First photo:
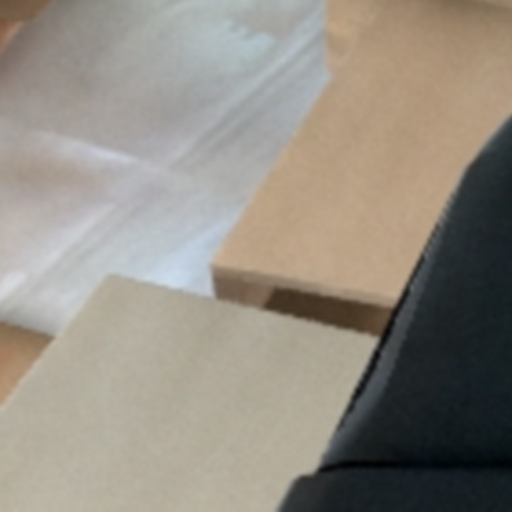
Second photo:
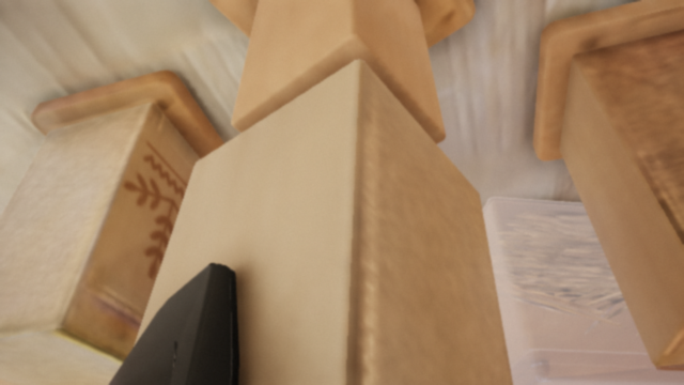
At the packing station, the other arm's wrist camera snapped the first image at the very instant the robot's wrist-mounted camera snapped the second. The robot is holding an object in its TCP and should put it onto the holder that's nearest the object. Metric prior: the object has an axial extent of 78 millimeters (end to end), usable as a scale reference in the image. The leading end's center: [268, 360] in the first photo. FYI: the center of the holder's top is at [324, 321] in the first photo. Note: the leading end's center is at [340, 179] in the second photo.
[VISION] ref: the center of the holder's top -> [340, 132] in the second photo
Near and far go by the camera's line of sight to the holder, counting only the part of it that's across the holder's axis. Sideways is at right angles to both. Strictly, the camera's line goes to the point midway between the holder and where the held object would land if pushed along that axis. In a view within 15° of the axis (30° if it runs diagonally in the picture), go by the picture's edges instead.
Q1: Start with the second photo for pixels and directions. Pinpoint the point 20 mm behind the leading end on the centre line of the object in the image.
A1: [334, 264]

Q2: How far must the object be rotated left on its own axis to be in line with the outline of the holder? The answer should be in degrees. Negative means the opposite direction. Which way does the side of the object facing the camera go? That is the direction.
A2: 1

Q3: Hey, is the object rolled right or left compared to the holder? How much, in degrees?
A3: 1° right

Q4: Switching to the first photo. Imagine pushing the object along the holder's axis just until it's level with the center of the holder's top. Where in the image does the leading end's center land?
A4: [285, 330]

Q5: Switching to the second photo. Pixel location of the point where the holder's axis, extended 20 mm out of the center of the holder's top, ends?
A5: [340, 213]

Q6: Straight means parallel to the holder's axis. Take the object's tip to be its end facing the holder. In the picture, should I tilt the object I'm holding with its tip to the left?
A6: Yes

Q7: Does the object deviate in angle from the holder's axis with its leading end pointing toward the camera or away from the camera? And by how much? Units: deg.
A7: 2° toward

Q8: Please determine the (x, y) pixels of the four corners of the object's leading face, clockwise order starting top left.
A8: [192, 162], [360, 55], [482, 194], [327, 253]

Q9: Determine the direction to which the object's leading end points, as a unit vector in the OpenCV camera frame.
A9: [0.05, -0.78, 0.62]

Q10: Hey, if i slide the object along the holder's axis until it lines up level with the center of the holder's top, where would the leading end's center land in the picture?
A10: [340, 163]

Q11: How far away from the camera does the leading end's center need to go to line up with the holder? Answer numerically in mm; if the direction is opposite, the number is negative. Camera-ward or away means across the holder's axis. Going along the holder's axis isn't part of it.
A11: -8.7

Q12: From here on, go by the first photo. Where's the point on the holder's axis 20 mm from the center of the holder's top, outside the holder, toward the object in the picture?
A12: [244, 465]

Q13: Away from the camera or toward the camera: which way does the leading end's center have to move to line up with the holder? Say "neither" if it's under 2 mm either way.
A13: toward

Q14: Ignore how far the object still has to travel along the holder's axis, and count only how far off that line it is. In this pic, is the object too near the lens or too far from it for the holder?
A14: Too far
